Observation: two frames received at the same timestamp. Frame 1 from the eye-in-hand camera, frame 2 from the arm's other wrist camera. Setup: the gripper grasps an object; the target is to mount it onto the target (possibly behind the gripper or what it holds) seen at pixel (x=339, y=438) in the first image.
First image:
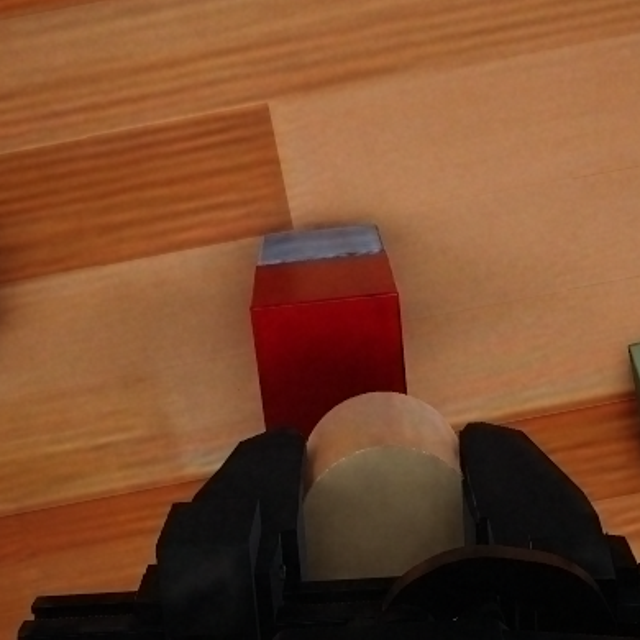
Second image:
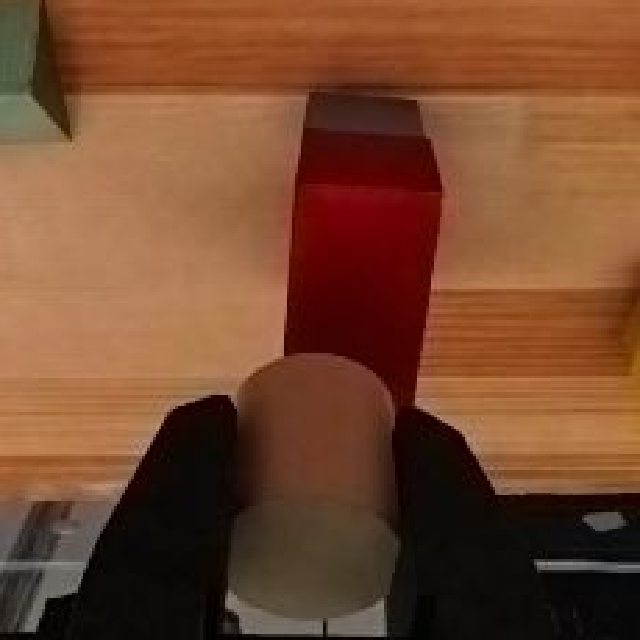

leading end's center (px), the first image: [382, 467]
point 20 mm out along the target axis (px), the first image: [343, 482]
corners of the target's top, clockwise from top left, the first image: [247, 307], [398, 291], [423, 559], [284, 575]
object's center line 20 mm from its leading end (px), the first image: [391, 508]
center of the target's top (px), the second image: [356, 318]
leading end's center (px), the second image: [313, 410]
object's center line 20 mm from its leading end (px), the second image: [305, 504]
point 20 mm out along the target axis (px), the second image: [355, 380]
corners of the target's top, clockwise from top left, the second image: [292, 182], [445, 194], [411, 435], [277, 426]
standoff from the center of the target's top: 24.1 mm
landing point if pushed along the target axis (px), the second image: [319, 332]
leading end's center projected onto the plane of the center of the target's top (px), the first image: [373, 415]
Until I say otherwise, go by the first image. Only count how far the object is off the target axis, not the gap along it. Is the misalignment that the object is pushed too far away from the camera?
No
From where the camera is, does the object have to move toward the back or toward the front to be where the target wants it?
back
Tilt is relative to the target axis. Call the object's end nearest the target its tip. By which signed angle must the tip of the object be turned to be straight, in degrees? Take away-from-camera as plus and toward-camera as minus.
-5°
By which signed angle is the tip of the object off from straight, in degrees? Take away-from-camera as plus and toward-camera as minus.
+5°
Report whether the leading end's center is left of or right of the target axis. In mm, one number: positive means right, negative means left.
+7.5
